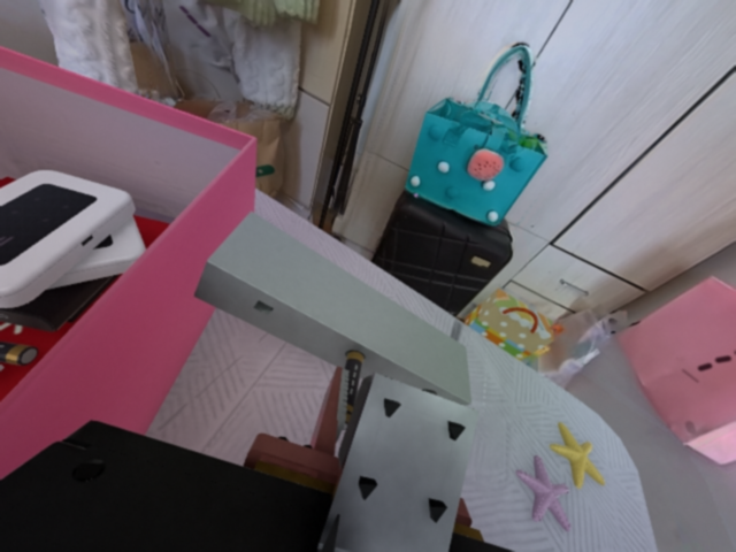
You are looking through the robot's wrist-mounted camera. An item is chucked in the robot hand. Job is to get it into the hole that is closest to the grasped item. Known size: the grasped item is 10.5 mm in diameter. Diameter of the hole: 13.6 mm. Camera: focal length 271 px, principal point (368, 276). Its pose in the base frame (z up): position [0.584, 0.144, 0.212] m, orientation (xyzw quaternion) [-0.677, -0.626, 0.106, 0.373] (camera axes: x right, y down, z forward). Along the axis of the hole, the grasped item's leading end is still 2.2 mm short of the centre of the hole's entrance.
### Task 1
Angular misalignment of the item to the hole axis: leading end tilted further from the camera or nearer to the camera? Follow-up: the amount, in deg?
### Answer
6.5 degrees further

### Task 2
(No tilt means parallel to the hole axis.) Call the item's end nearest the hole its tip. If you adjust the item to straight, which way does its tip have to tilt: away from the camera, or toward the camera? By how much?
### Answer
Toward the camera, 6.5 degrees

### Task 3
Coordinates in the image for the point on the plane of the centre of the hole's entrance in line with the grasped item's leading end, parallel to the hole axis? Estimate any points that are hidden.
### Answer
(356, 352)

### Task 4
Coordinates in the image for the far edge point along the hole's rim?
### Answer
(354, 360)

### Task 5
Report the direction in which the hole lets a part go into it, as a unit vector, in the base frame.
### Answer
[-0.93, 0.37, 0.00]

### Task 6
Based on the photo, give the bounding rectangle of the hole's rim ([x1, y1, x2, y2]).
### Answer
[345, 350, 365, 361]

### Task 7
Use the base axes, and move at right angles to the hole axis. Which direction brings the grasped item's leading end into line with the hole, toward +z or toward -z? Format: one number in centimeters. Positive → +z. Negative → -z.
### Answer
-0.50

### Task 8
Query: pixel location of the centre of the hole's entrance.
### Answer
(355, 355)

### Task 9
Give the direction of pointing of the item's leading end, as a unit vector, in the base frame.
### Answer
[-0.91, 0.39, -0.11]

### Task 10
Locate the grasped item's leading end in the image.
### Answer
(355, 355)

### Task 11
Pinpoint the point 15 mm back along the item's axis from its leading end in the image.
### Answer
(351, 376)

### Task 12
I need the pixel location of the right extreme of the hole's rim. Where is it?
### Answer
(365, 357)

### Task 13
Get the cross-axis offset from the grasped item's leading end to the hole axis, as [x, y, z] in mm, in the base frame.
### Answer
[0.2, 0.5, -5.0]

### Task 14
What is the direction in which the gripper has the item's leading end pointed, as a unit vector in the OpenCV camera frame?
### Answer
[0.15, -0.61, 0.78]

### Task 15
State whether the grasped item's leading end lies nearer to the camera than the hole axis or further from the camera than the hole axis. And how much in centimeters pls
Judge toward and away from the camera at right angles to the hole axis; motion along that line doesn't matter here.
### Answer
0.50 cm nearer
